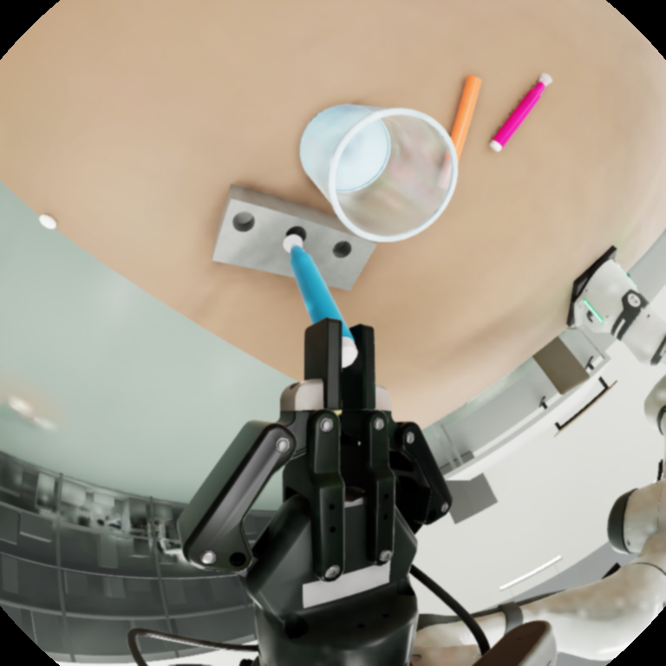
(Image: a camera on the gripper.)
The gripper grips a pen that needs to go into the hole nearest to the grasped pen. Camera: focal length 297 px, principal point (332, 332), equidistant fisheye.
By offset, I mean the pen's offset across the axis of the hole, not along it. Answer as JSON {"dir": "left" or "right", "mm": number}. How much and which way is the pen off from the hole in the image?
{"dir": "left", "mm": 5}
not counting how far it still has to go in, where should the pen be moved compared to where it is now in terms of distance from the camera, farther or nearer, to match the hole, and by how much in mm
farther, 3 mm
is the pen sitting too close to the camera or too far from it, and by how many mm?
too close to the camera, 3 mm
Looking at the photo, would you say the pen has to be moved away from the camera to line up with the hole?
Yes
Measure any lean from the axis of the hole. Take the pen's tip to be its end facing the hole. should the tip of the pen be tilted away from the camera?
no
